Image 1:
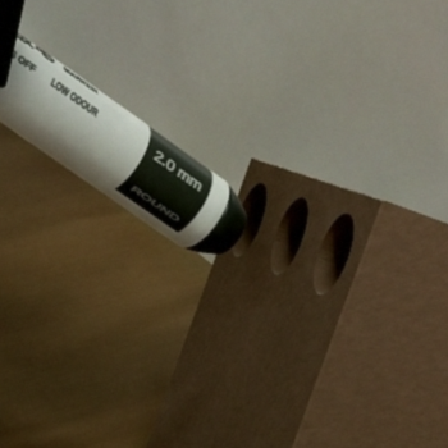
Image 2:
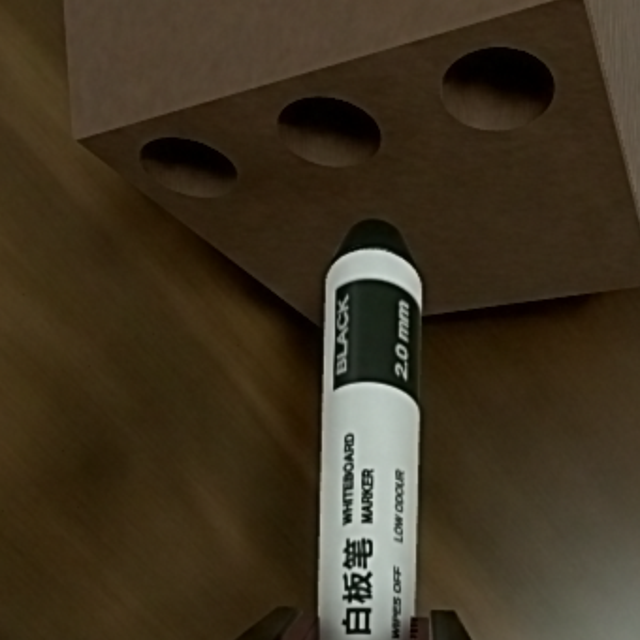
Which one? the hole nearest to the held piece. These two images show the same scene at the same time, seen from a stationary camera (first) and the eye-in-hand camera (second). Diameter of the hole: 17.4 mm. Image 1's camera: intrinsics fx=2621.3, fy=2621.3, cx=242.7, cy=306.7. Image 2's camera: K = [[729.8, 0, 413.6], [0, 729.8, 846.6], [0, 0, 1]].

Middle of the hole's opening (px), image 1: [289, 236]
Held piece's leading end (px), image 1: [231, 233]
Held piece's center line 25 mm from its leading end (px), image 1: [141, 170]
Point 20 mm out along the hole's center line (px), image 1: [205, 205]
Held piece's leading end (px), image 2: [375, 242]
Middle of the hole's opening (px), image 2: [329, 134]
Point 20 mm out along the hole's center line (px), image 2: [327, 274]
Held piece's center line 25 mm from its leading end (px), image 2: [371, 385]
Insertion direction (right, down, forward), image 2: [0.05, -0.96, -0.27]
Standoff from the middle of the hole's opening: 14.8 mm
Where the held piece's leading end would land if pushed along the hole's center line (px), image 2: [377, 138]
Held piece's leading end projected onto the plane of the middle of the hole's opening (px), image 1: [293, 256]

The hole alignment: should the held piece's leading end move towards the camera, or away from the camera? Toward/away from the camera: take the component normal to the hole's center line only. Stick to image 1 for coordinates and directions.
Away

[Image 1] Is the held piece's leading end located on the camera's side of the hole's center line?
Yes

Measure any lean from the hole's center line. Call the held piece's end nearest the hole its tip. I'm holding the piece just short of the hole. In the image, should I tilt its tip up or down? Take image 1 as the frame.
Up

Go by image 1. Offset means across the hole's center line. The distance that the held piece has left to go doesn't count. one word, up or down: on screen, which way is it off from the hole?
down

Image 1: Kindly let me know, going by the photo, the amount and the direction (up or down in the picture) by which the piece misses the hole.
Down, 3.7 mm

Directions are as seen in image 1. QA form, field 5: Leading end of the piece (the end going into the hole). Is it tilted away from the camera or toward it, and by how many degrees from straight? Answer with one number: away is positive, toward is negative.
8°

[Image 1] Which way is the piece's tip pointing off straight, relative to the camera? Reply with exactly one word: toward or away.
away

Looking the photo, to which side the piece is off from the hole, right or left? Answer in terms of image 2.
Right
